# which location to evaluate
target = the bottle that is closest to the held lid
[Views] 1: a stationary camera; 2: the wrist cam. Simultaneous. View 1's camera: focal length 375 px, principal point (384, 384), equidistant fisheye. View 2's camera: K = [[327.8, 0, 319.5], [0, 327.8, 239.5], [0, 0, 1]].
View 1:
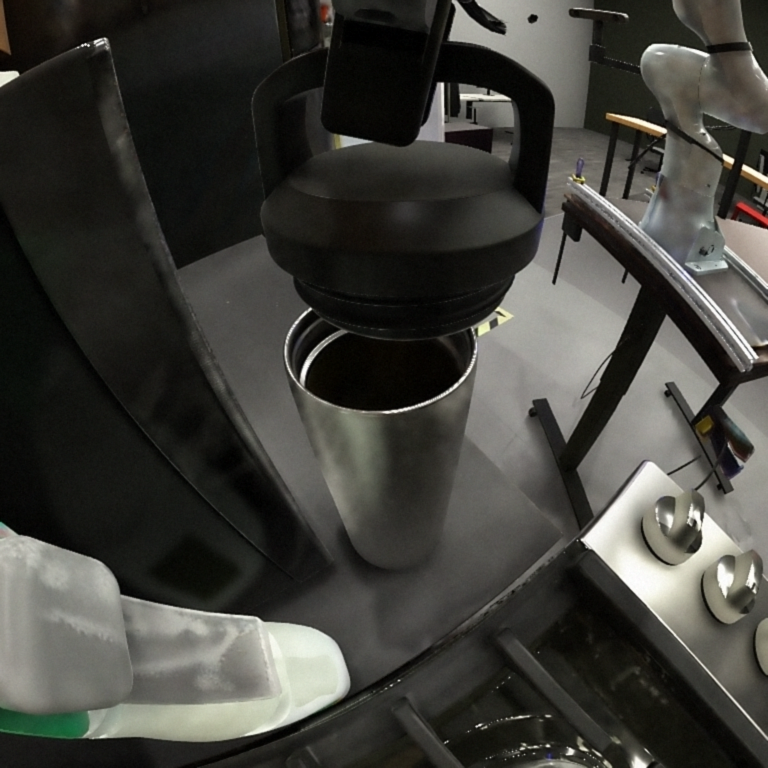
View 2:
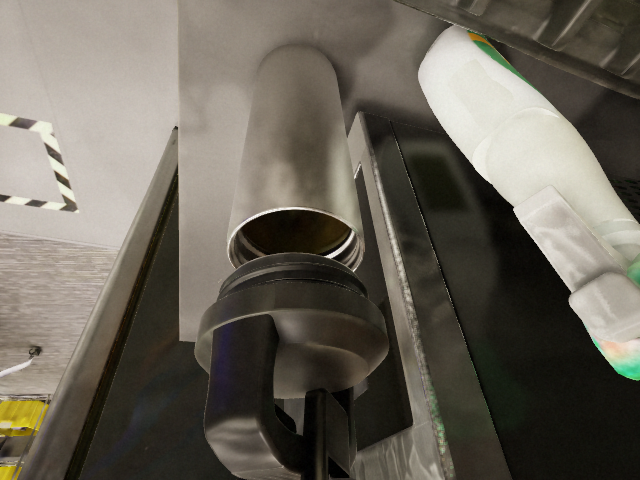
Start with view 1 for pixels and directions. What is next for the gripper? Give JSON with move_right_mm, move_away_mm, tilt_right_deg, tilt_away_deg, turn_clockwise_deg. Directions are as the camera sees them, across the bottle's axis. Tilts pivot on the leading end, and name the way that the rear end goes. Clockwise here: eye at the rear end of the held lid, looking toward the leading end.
{"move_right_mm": -9.1, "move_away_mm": 7.2, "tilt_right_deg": -1, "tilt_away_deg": 1, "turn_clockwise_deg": 0}
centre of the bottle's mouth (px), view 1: (379, 336)
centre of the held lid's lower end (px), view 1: (403, 276)
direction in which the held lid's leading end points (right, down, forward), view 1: [0.04, 0.65, 0.76]
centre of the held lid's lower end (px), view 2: (294, 293)
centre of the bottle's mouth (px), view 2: (296, 256)
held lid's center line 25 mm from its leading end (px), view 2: (293, 346)
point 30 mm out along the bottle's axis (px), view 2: (296, 305)
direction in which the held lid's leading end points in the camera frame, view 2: [-0.05, -0.75, 0.66]
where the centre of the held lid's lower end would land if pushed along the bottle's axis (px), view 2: (294, 242)
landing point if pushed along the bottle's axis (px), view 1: (405, 348)
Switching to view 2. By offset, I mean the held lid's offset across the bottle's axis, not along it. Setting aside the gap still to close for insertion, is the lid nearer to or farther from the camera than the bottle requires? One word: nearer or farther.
nearer
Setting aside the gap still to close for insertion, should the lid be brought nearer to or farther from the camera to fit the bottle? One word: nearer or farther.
farther
